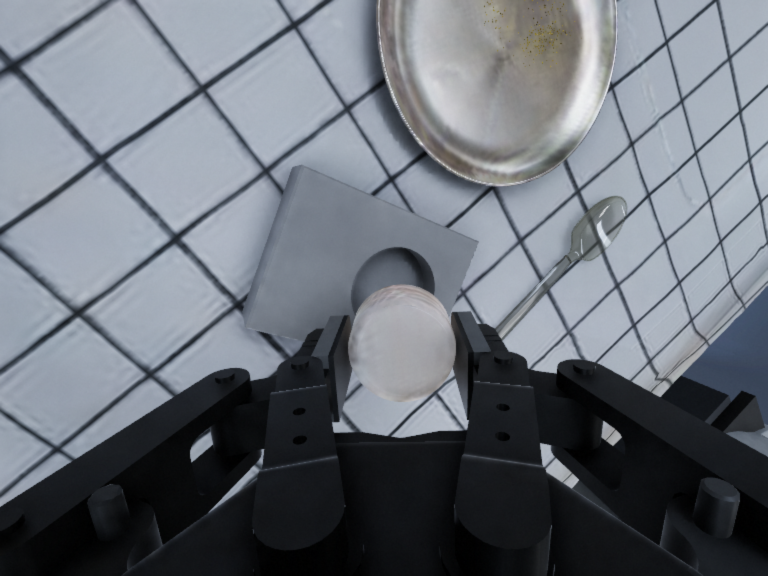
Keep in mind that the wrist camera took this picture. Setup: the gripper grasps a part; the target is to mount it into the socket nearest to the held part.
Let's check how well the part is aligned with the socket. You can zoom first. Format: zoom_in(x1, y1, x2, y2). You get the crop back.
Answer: zoom_in(290, 210, 530, 450)
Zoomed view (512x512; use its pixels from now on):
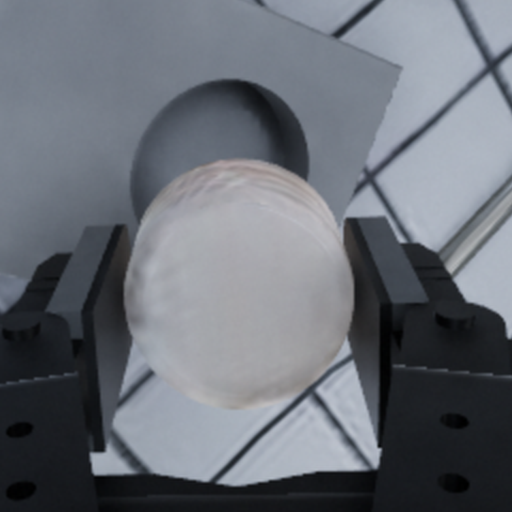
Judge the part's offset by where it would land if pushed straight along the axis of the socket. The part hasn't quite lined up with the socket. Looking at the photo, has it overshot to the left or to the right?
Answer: It has overshot to the left.
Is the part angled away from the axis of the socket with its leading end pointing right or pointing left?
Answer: Right
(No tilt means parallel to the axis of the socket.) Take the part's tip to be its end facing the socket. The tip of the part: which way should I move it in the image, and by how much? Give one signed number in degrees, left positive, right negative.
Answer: 24°
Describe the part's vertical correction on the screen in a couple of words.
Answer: Move it up
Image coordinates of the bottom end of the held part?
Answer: [237, 261]
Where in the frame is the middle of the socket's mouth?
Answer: [223, 178]
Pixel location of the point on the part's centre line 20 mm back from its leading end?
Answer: [238, 311]
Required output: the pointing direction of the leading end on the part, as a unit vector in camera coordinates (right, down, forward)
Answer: [0.04, -0.30, 0.95]
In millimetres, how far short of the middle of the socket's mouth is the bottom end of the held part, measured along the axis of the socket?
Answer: 31 mm
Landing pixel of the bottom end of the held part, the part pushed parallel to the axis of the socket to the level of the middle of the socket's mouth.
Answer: [179, 214]
